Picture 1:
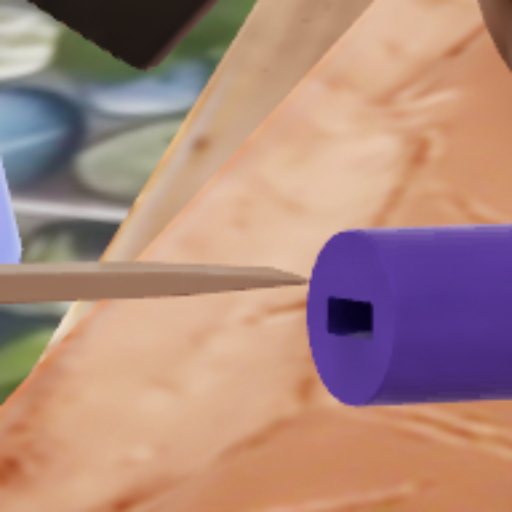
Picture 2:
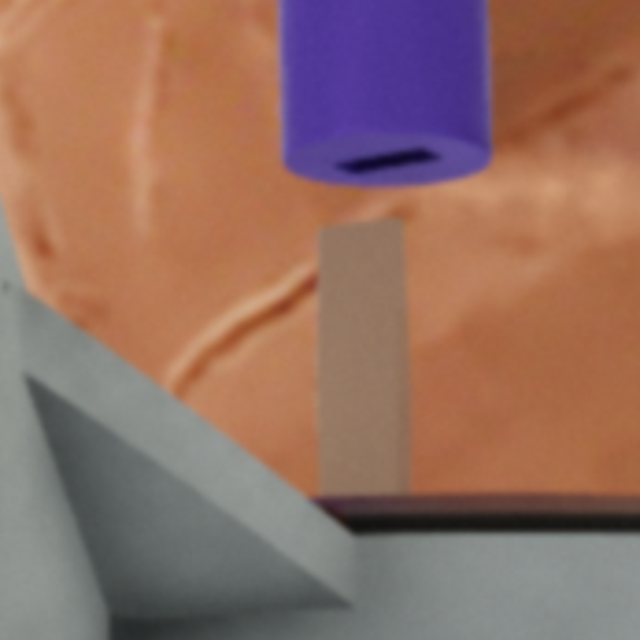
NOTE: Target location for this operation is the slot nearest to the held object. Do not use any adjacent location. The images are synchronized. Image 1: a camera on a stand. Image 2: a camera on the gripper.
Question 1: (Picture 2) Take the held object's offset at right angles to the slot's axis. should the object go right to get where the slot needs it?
yes

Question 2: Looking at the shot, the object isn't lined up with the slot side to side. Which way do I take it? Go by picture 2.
Right

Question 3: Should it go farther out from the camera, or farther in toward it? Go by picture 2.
Farther out from the camera, 3.9 mm.
